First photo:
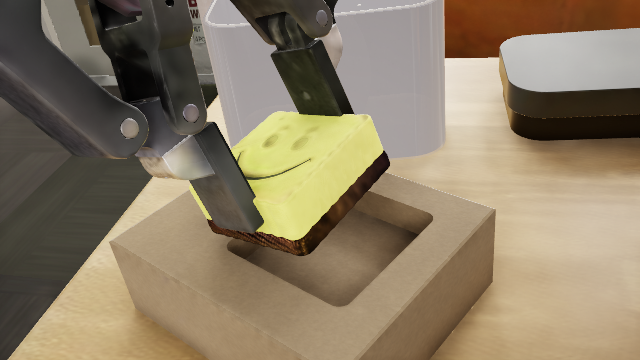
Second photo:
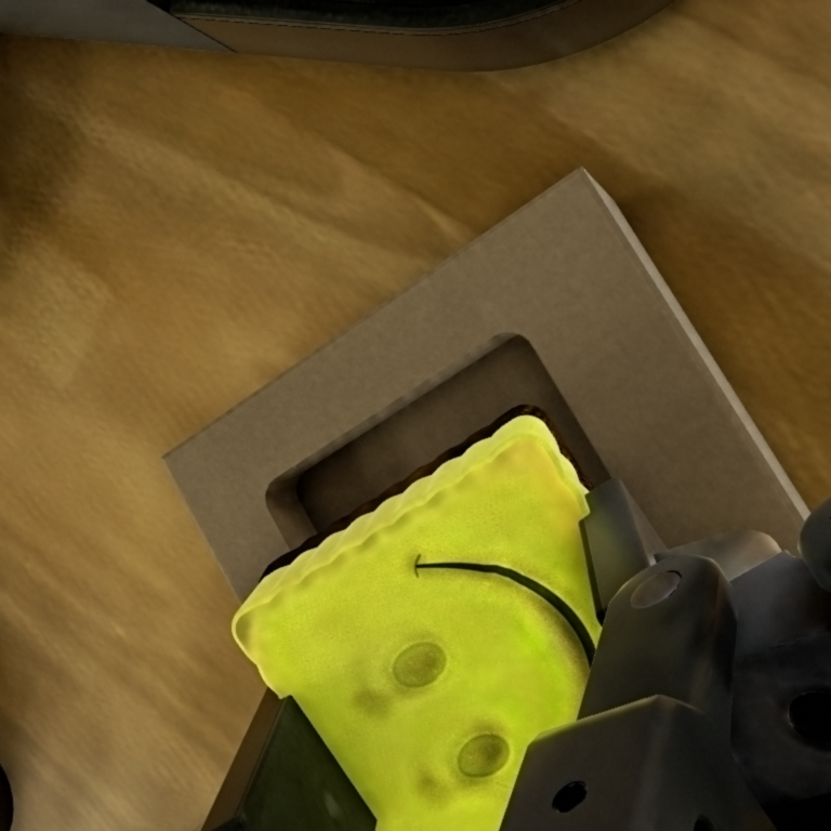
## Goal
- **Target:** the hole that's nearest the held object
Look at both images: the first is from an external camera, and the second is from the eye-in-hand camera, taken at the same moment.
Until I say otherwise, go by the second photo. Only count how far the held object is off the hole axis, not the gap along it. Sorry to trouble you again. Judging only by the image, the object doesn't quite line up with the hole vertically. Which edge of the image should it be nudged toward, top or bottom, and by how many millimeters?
Top, 7.5 mm
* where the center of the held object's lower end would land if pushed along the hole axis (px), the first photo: [304, 225]
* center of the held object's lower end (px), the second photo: [485, 623]
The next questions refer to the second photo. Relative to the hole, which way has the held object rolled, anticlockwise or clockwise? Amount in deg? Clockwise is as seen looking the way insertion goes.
anticlockwise, 1°
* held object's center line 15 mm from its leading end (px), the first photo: [283, 165]
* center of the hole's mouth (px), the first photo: [329, 231]
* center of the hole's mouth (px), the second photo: [463, 555]
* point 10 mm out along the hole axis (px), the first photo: [326, 210]
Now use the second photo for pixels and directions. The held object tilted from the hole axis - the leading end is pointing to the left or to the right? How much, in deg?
left, 13°
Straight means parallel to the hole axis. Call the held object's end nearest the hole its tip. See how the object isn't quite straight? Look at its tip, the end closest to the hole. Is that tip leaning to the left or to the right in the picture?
Left
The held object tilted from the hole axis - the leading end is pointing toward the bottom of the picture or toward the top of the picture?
up
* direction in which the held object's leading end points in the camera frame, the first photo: [0.37, 0.79, 0.49]
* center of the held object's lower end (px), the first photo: [300, 198]
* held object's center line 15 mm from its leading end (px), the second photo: [481, 664]
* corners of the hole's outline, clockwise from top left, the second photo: [256, 490], [517, 321], [705, 632], [414, 775]
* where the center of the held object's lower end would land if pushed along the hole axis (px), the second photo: [505, 603]
